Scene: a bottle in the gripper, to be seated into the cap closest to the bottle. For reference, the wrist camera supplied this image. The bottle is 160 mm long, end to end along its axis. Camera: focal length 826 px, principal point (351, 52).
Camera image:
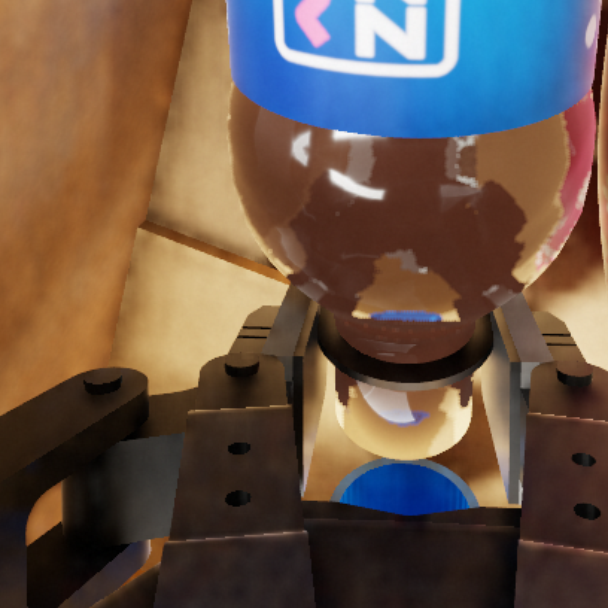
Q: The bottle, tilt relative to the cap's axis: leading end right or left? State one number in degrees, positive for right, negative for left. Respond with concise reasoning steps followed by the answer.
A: Leading end at (403, 405)
50 mm back along its center line: (407, 166)
If it were straight, that would be at (402, 159)
The difference has a component of 4.9 px right
At about 6.01 px/mm, that's 4.9 / 6.01 = 0.8 mm
Its rear end leans asin(0.8 / 50) = 1° that way, so its leading end points left
Answer: -1

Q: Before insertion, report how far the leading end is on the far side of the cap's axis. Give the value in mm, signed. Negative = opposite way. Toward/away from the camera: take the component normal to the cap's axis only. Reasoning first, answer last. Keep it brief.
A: Leading end at (403, 405), cap at (404, 515)
Gap along the axis ≈ 23.6 mm
Pushed straight in, it lands at (403, 505)
Its miss has a component of 10.3 px farther from the camera
Scale that way ≈ 4.28 px/mm
Offset = 10.3 / 4.28 = 2.4 mm
Answer: +2.4

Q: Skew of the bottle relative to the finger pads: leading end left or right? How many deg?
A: 1° left

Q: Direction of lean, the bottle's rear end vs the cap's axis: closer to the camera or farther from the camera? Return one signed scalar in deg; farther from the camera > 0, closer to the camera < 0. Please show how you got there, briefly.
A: If it were straight, the bottle would be seen about 49° from end-on
It's seen about 47° from end-on
Its rear end leans 49 - 47 = 2° closer to the camera, so its leading end points farther from the camera
Answer: -2

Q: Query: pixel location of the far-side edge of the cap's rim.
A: (404, 463)

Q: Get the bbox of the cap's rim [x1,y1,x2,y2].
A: [336, 463, 471, 576]

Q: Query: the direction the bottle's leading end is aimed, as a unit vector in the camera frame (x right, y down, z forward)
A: [0.01, 0.94, 0.35]

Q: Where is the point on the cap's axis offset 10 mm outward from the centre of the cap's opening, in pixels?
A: (404, 474)

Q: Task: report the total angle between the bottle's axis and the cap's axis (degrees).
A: 3
